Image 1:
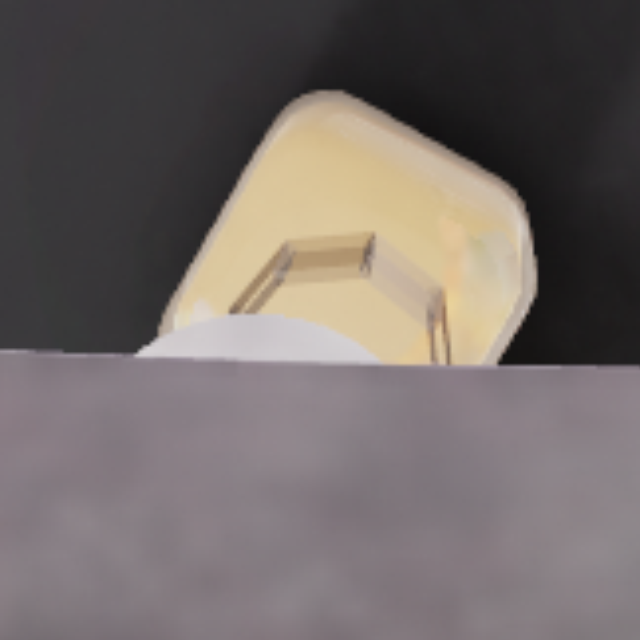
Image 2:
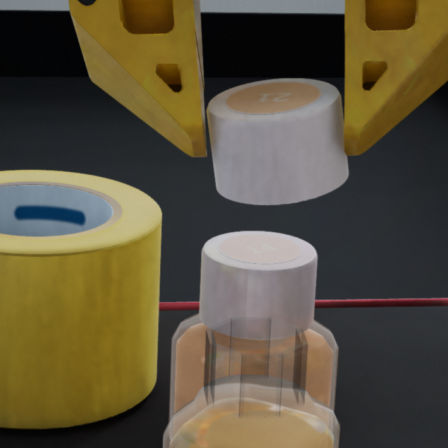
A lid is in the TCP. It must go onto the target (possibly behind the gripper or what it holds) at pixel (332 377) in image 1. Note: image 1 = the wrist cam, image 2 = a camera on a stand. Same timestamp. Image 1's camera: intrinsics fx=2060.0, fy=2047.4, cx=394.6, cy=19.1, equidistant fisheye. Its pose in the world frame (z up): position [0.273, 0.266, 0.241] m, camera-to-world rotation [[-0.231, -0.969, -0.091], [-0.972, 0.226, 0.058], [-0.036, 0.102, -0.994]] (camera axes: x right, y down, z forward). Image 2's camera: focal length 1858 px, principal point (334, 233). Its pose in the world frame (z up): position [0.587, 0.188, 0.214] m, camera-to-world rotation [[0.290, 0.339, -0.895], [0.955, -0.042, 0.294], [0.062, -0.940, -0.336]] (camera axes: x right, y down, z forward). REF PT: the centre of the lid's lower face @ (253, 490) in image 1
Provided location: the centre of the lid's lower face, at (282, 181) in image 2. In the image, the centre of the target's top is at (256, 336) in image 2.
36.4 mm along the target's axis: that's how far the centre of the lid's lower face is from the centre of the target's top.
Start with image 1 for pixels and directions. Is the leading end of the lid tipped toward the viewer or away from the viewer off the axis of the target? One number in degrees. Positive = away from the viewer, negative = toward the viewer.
5

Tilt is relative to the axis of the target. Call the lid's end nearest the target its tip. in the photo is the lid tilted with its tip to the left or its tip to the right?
left
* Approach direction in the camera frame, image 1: [0.04, -0.10, 0.99]
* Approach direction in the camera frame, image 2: [-0.06, 0.94, 0.34]
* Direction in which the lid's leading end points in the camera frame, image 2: [0.09, 0.92, 0.38]
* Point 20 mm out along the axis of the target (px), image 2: (261, 250)
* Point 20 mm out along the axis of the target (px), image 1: (316, 441)
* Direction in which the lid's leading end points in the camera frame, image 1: [-0.12, -0.06, 0.99]
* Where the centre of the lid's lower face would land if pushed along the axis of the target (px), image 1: (292, 365)
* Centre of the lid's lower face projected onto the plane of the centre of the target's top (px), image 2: (273, 338)
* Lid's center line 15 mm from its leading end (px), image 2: (275, 114)

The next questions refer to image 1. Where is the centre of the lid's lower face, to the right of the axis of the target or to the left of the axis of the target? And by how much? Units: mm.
Left, 4 mm

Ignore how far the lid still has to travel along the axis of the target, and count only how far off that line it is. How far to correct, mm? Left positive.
-4 mm
